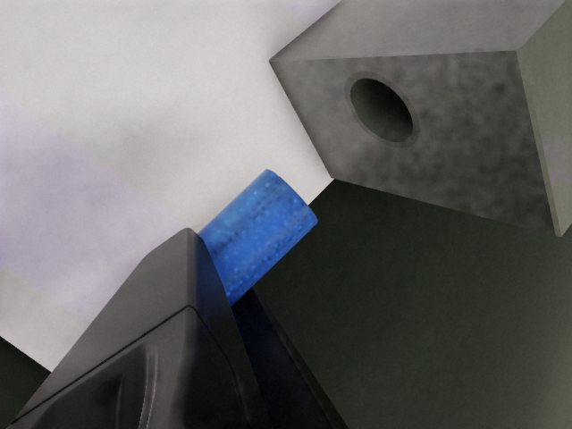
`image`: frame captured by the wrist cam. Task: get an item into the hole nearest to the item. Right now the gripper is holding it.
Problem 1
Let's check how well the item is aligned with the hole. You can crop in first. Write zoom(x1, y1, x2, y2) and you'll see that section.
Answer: zoom(220, 20, 490, 290)
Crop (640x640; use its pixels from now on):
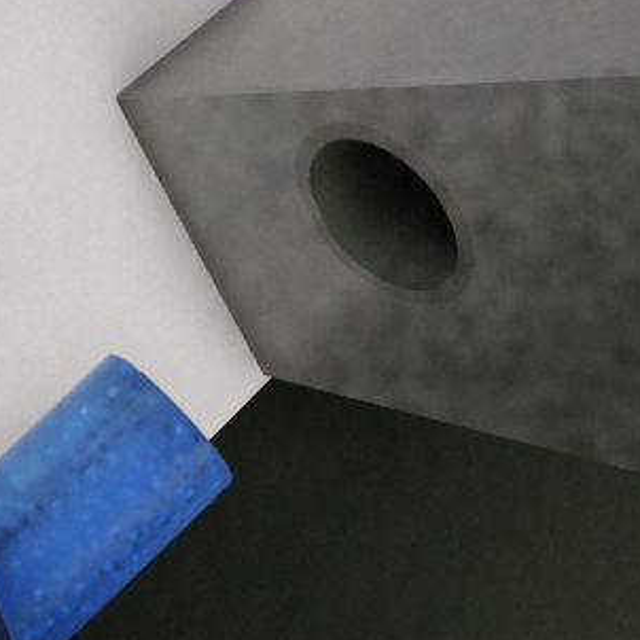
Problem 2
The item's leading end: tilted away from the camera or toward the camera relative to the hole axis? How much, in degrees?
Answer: Toward, 13°
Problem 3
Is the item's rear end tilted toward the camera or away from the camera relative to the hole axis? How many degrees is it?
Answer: Away, 13°
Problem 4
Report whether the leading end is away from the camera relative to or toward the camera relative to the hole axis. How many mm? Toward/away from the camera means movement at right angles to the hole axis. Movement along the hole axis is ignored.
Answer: Toward, 0.1 mm
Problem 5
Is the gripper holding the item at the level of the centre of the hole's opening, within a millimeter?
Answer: No
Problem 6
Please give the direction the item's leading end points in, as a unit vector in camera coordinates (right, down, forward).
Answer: [0.72, -0.69, 0.09]
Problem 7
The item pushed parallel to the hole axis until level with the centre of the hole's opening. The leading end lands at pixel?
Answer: (379, 215)
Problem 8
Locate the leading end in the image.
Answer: (175, 412)
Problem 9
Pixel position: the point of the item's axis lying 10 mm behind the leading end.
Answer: (88, 495)
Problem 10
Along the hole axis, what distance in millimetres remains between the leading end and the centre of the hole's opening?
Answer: 27.1 mm
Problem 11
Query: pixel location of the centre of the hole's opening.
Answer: (380, 218)
